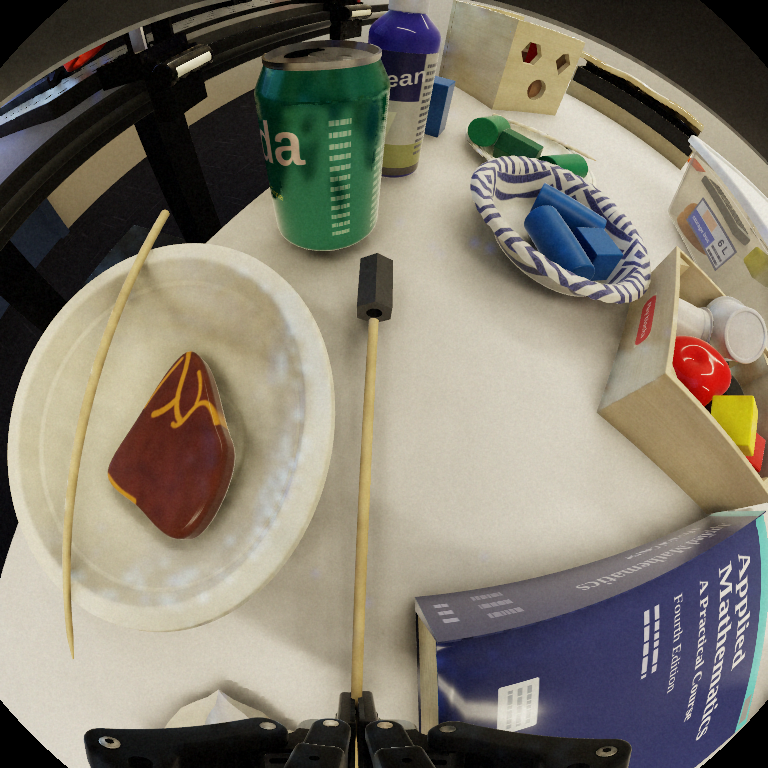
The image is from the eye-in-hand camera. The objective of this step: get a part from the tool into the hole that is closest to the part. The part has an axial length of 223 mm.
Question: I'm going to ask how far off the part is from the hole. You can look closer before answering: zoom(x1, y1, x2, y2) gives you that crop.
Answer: zoom(330, 280, 430, 380)
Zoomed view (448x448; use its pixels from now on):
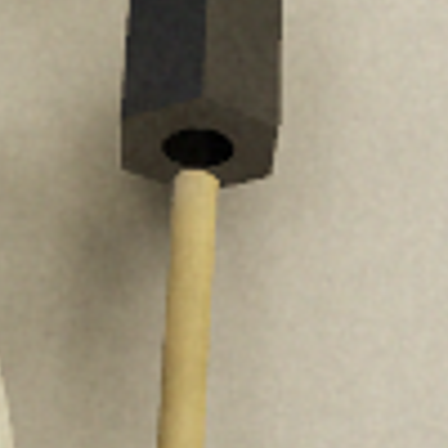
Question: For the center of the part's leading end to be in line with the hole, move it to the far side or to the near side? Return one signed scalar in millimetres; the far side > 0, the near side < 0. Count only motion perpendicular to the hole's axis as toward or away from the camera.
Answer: 3
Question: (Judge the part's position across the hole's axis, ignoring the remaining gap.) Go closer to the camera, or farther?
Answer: Farther.
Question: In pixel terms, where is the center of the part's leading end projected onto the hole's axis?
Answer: (196, 197)
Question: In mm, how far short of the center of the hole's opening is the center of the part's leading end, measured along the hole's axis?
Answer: 6 mm
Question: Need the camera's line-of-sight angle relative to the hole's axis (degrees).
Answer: 56°
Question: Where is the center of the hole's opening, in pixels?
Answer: (198, 148)
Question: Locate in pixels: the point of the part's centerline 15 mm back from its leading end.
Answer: (188, 307)
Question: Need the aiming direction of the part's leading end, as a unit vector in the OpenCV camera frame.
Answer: [0.04, -0.93, 0.37]
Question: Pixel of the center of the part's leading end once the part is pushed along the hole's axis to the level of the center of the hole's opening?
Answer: (197, 130)
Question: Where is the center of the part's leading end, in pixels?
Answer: (195, 179)
